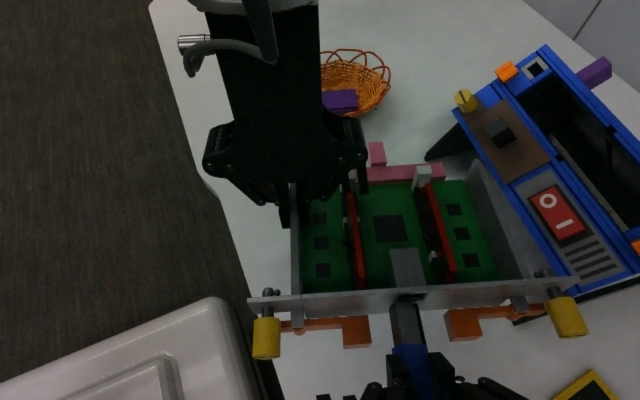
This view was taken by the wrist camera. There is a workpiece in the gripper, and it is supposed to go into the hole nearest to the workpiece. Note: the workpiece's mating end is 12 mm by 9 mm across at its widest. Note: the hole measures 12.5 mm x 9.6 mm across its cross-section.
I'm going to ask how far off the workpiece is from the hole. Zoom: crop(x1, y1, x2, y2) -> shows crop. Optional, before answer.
crop(340, 250, 480, 390)
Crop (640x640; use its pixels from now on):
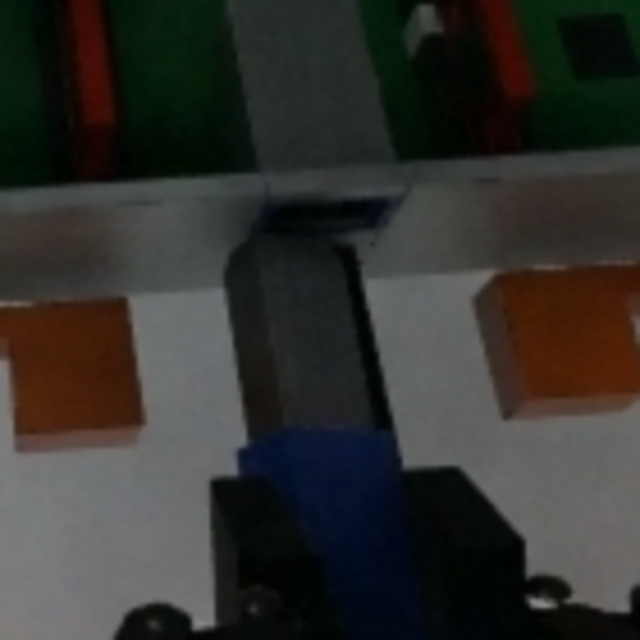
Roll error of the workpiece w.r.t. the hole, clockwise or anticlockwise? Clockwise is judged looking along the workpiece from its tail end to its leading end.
clockwise
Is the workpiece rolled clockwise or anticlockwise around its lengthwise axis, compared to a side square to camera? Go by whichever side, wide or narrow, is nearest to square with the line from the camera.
clockwise
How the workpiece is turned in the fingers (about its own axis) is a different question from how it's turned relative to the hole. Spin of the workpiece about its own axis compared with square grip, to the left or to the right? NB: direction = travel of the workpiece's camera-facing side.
right
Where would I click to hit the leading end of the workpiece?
x=277, y=244
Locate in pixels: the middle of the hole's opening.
x=325, y=217
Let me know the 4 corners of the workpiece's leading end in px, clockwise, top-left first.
x=223, y=251, x=254, y=230, x=333, y=237, x=299, y=258
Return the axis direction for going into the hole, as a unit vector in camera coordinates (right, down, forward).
[-0.05, -0.82, 0.57]
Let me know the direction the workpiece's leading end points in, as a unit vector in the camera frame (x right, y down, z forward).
[-0.04, -0.82, 0.58]
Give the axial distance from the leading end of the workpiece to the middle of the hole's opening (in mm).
2.6
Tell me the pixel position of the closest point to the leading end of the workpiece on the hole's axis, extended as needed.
x=329, y=238
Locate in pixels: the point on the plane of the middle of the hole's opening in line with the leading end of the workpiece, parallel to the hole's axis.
x=274, y=224
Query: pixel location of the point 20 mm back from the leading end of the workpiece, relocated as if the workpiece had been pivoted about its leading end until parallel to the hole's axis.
x=309, y=413
